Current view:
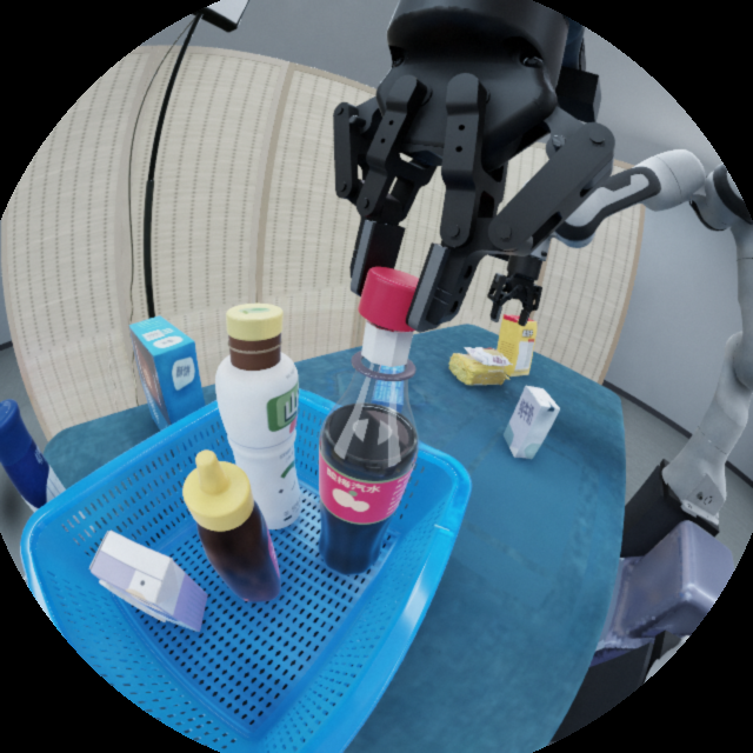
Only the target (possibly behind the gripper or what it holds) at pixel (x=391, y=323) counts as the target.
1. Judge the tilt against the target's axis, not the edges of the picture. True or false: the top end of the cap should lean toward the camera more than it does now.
False

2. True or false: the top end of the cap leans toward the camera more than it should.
True

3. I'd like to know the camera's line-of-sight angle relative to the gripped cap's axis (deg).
70°

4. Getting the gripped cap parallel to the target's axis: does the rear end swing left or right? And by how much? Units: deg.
left, 8°

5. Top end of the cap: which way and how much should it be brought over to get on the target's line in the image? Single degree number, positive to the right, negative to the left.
-8°

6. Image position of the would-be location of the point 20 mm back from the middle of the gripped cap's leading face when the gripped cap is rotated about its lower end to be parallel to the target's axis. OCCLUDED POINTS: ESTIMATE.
[395, 275]

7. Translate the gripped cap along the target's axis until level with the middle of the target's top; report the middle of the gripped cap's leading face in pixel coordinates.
[386, 324]

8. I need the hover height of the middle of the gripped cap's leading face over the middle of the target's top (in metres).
0.0045 m

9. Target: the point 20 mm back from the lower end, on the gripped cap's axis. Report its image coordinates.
[401, 277]

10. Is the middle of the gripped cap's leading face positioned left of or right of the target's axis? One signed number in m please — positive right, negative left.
-0.0019

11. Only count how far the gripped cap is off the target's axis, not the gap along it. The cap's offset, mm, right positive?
-1.9 mm

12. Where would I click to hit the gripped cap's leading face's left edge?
[358, 307]

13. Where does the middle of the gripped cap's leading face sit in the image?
[388, 316]

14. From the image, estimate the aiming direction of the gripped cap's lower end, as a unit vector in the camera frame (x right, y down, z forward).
[-0.27, 0.79, 0.54]
